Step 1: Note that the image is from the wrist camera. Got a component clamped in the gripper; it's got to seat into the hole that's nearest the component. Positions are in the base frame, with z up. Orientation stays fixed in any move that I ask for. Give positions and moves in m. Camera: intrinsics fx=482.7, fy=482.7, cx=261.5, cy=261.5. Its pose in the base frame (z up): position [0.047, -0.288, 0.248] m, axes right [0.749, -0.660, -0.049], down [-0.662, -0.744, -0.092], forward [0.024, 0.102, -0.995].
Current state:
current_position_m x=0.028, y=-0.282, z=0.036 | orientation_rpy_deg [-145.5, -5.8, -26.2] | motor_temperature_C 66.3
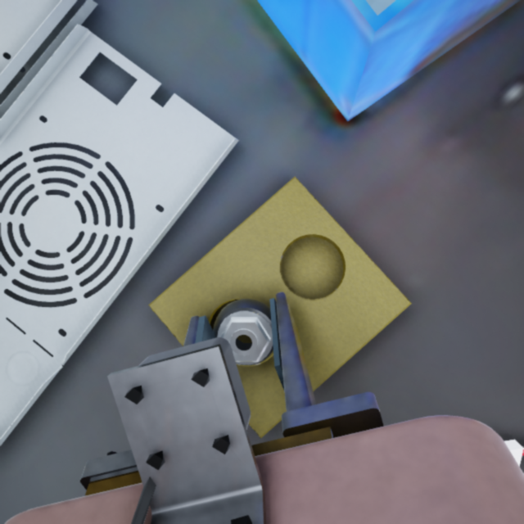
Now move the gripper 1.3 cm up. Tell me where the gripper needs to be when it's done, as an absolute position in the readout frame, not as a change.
x=0.028, y=-0.282, z=0.049
